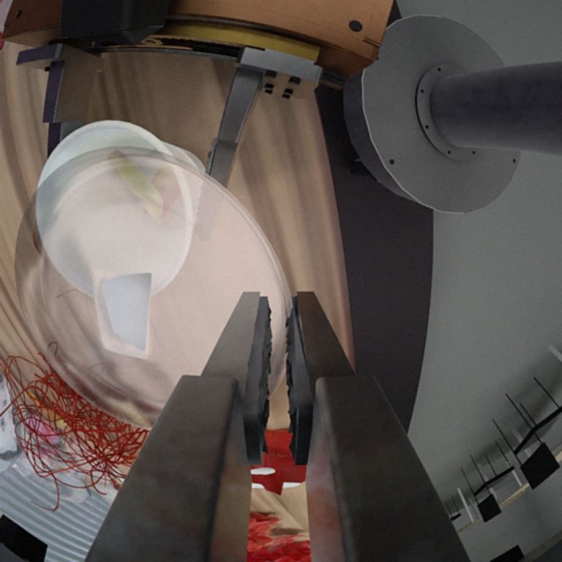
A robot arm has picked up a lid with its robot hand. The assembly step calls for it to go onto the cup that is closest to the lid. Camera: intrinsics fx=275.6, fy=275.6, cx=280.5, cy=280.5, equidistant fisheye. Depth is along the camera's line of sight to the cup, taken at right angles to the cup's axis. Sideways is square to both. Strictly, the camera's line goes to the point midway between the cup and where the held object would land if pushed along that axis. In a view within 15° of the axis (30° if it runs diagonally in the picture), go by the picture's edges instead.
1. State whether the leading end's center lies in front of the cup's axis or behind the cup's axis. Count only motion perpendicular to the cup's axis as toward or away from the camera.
In front
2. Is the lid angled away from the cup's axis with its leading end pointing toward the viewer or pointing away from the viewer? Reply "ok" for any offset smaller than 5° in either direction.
ok
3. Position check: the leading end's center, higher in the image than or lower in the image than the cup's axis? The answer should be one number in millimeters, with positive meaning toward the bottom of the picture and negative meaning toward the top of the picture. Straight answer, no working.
30.7
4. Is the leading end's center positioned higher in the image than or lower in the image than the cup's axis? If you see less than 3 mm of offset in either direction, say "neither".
Lower
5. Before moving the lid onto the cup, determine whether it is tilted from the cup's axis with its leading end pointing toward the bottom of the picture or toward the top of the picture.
Down
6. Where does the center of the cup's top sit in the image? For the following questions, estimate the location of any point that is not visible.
(101, 219)
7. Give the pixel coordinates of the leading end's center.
(139, 307)
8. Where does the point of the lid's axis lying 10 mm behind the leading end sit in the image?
(124, 324)
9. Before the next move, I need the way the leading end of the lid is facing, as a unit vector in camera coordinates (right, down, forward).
[-0.01, -0.37, 0.93]
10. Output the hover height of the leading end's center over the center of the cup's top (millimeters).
21.2 mm
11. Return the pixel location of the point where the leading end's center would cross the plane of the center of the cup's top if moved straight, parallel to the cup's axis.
(160, 277)
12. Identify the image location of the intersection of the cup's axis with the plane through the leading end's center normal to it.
(67, 238)
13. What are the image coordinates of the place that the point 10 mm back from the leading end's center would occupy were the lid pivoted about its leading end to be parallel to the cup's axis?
(127, 326)
